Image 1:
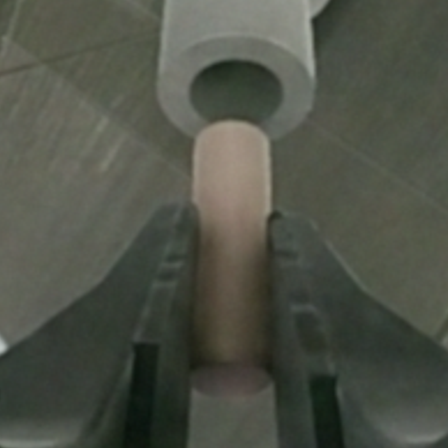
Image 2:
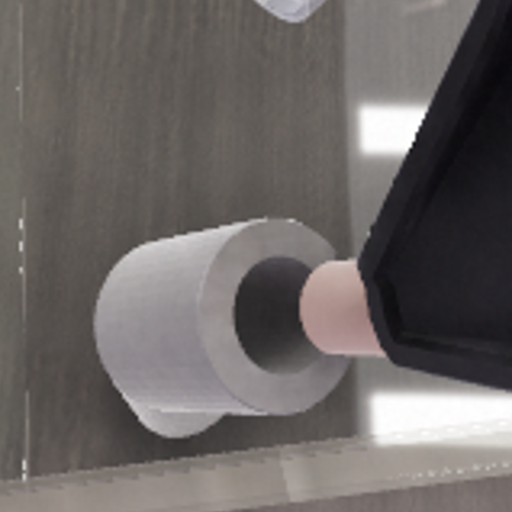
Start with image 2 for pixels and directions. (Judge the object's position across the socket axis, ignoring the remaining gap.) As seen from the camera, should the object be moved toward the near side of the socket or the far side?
far
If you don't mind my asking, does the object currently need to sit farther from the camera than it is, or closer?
farther
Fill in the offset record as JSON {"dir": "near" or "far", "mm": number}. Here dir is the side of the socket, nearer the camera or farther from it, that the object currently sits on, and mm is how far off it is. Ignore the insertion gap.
{"dir": "near", "mm": 0.8}
